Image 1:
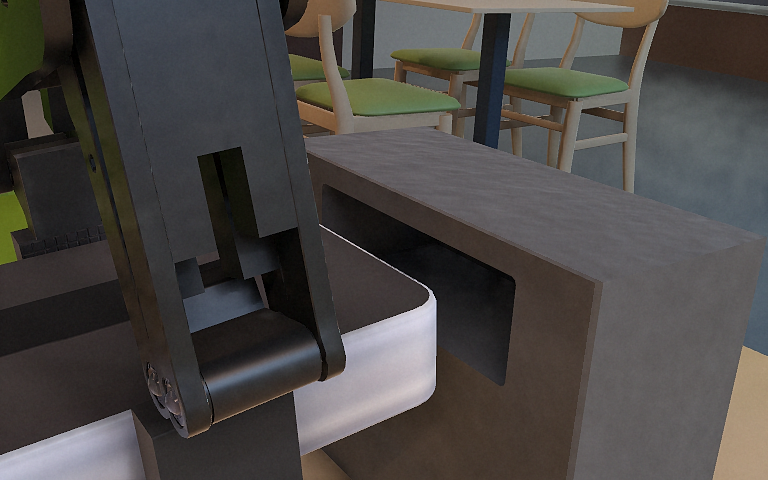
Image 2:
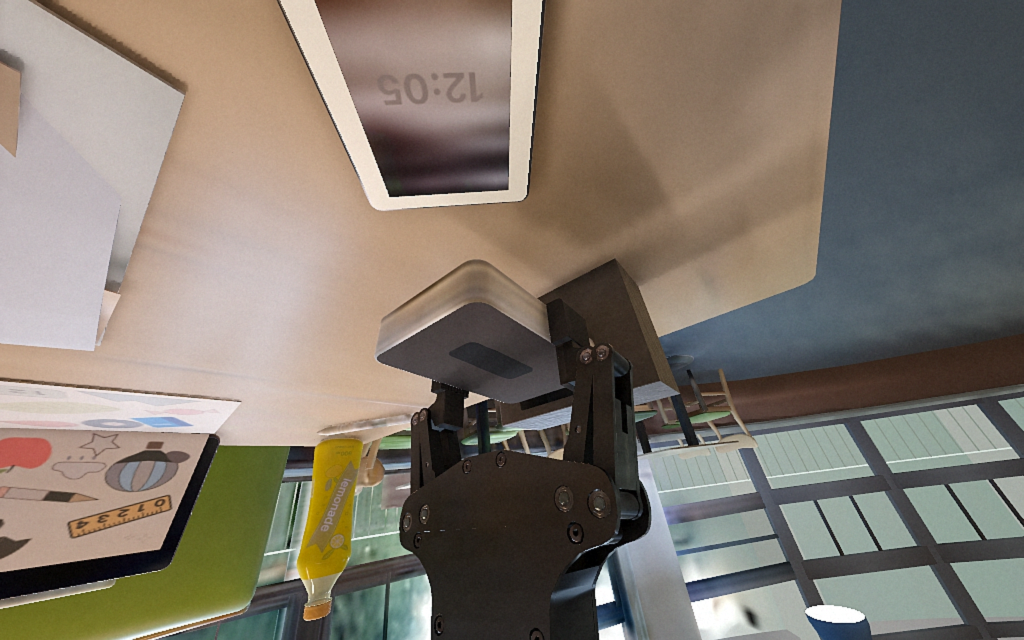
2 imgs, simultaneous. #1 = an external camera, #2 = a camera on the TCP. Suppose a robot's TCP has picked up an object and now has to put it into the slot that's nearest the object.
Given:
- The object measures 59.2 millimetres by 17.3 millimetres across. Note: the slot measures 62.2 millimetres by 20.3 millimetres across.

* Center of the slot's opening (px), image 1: (401, 271)
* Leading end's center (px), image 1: (353, 282)
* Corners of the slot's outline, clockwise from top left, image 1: (322, 182), (516, 278), (504, 389), (320, 266)
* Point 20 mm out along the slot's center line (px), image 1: (311, 291)
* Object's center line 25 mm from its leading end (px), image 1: (230, 321)
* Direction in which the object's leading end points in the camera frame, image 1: [0.82, -0.24, 0.51]
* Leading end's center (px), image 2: (551, 376)
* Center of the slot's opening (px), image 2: (561, 380)
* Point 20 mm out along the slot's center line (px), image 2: (542, 373)
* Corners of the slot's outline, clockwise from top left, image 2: (516, 378), (607, 345), (618, 381), (521, 411)
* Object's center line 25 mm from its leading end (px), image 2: (524, 363)
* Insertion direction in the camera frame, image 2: [0.61, 0.31, 0.72]
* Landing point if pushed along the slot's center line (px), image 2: (561, 379)
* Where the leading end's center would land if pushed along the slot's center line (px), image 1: (401, 272)

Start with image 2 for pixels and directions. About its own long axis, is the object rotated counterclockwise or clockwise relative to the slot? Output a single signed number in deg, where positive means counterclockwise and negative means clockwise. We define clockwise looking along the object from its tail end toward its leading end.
0

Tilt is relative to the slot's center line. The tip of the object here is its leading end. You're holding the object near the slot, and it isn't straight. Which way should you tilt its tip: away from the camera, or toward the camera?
away

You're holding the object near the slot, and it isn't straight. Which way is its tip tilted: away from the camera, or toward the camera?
toward

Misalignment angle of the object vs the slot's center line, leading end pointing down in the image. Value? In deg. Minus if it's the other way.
4

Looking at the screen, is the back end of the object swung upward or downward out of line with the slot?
upward

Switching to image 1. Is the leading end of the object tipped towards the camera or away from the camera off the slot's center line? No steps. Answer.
Towards

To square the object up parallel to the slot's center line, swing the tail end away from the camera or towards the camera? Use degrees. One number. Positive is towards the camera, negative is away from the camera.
2
